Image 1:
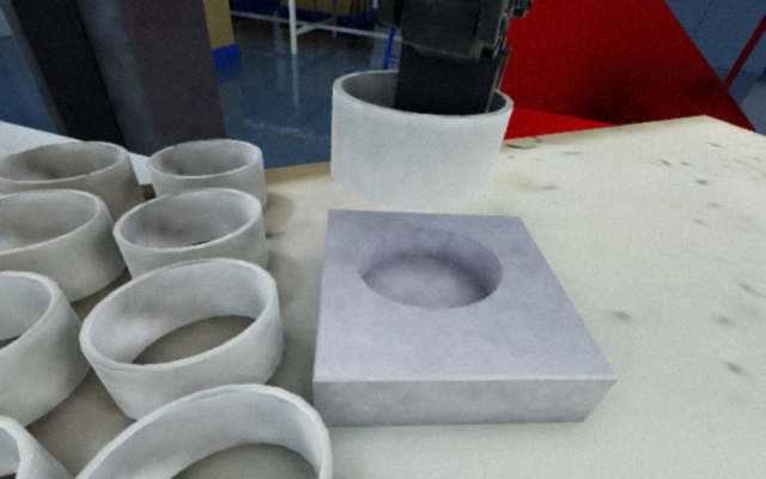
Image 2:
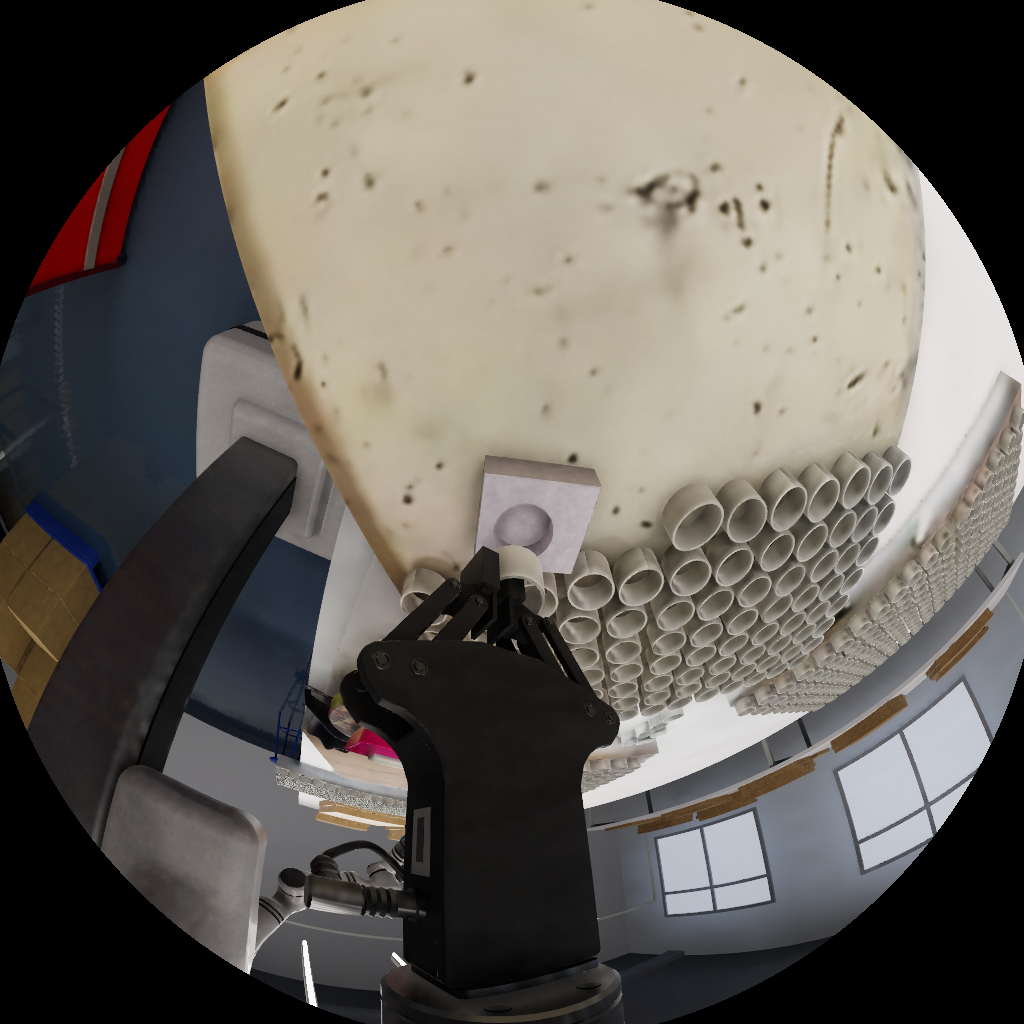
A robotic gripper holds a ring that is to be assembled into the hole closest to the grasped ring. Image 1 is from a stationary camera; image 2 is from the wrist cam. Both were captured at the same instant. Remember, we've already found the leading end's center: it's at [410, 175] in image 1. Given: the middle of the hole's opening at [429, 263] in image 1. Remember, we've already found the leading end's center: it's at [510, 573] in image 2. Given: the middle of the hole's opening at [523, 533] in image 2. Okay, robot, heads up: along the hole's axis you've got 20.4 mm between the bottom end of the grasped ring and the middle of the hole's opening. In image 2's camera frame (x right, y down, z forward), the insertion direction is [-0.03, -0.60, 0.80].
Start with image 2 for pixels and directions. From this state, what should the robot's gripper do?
Move the ring 7 mm to the right and 6 mm toward the viewer. Then push it straight in.

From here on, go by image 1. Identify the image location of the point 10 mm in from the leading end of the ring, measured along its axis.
[418, 130]

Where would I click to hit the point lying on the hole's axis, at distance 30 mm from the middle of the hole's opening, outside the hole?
[455, 146]

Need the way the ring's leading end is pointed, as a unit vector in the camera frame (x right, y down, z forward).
[-0.10, 0.79, 0.61]

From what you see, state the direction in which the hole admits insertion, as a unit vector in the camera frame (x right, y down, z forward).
[-0.09, 0.79, 0.61]

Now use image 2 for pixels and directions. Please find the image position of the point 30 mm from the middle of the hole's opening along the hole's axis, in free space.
[526, 580]

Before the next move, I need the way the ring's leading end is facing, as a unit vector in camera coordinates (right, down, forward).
[-0.03, -0.59, 0.81]

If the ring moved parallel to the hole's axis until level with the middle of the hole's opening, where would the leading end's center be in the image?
[509, 543]

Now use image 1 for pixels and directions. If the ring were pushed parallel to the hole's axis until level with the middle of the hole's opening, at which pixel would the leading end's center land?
[400, 247]

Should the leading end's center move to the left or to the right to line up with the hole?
right

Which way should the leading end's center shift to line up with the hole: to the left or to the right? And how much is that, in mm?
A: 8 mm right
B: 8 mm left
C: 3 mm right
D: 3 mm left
A
